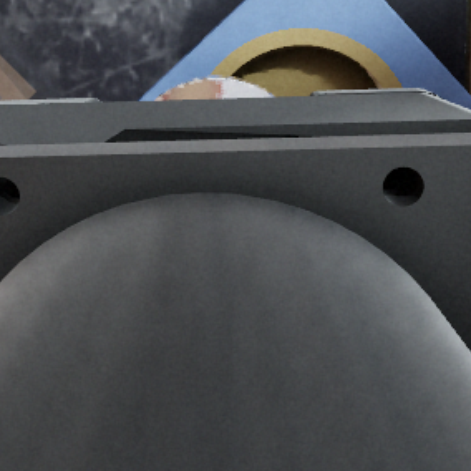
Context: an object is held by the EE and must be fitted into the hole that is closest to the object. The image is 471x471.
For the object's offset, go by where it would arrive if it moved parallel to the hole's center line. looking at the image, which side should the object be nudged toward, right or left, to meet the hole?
right

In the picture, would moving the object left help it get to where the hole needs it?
No

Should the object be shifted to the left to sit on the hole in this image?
No

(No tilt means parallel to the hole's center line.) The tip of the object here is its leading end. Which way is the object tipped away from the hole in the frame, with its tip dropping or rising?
dropping

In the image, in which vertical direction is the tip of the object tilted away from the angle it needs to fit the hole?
Down

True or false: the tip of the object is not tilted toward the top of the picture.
True

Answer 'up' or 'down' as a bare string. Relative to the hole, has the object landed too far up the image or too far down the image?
down

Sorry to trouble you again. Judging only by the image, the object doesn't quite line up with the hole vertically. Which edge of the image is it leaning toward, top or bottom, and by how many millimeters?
Bottom, 4.8 mm
